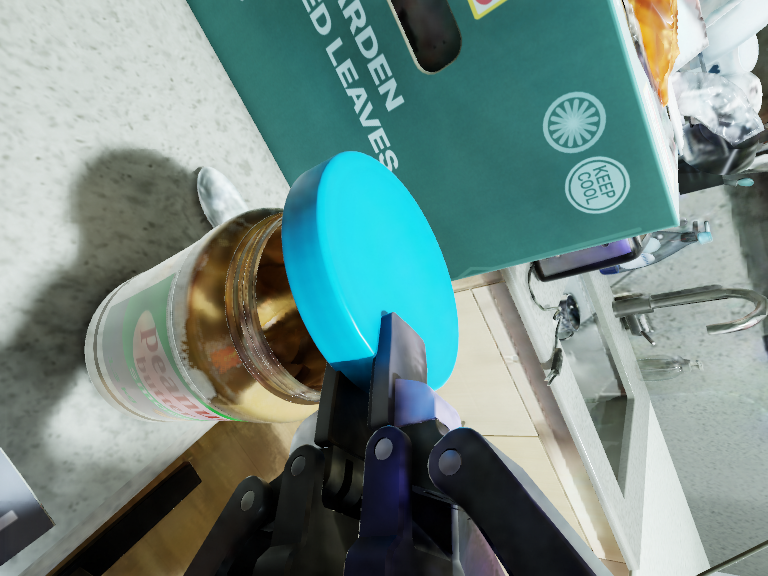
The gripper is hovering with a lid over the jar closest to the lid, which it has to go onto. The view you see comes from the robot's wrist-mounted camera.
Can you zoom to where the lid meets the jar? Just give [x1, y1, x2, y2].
[120, 80, 530, 490]
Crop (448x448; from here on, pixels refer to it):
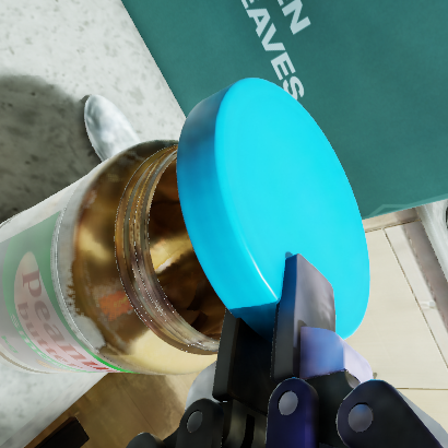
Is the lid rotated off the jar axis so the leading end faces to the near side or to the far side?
near side
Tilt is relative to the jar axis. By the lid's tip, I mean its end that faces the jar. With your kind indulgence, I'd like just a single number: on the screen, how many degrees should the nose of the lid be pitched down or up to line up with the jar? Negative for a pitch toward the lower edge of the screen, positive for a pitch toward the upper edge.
+5°
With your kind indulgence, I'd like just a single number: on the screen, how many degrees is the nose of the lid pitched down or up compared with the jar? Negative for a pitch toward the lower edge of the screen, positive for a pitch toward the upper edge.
-5°
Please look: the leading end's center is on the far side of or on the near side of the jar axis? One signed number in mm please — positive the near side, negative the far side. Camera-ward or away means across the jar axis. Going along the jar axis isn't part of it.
6.6
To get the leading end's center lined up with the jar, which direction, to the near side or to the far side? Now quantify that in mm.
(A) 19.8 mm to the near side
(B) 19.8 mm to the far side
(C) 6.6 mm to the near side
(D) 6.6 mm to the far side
D
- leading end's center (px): (272, 218)
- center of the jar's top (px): (234, 238)
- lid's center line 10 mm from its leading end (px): (295, 208)
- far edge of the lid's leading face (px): (323, 206)
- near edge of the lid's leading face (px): (187, 237)
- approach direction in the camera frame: [-0.74, 0.20, 0.64]
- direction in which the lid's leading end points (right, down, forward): [-0.82, 0.32, 0.47]
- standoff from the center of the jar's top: 28.9 mm
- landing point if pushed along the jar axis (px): (220, 233)
